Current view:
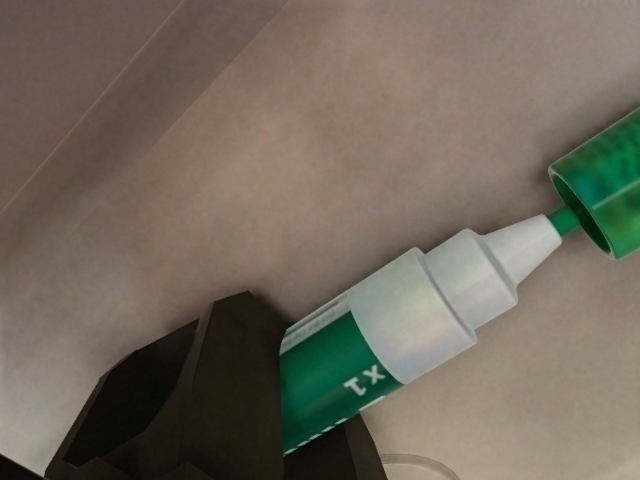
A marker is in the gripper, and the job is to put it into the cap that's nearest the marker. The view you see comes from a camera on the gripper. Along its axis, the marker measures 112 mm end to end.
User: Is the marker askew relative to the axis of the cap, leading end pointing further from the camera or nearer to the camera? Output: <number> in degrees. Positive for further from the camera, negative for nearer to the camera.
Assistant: 0
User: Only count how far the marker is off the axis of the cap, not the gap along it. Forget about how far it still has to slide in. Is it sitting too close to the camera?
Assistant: Yes
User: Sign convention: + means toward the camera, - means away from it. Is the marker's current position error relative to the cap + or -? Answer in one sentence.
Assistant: The error is +.
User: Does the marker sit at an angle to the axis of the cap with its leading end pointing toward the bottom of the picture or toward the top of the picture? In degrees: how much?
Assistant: Up, 1°
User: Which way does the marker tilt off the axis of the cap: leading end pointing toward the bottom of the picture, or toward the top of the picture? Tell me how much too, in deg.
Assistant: Up, 1°
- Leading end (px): (574, 214)
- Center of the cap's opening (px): (580, 213)
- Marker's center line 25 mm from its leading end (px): (429, 303)
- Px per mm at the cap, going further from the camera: 1.0
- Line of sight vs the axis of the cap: 82°
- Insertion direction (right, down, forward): [0.80, -0.54, -0.24]
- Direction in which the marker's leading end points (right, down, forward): [0.80, -0.55, -0.23]
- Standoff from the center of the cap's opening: 1 mm
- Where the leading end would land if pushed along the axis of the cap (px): (580, 210)
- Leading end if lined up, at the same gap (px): (574, 217)
